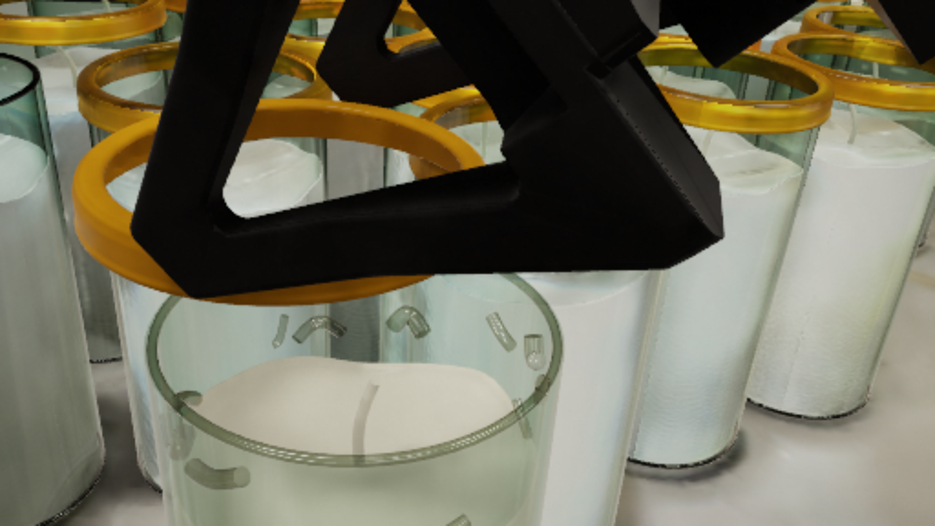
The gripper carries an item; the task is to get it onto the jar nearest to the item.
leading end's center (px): (291, 204)
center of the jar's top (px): (360, 322)
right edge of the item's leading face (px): (487, 203)
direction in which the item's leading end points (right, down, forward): [-0.06, 0.88, 0.47]
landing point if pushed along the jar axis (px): (292, 247)

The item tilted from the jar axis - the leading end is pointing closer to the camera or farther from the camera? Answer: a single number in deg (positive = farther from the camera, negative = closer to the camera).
-1

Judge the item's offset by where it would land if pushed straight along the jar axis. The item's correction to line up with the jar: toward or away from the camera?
Toward
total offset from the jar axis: 30.2 mm
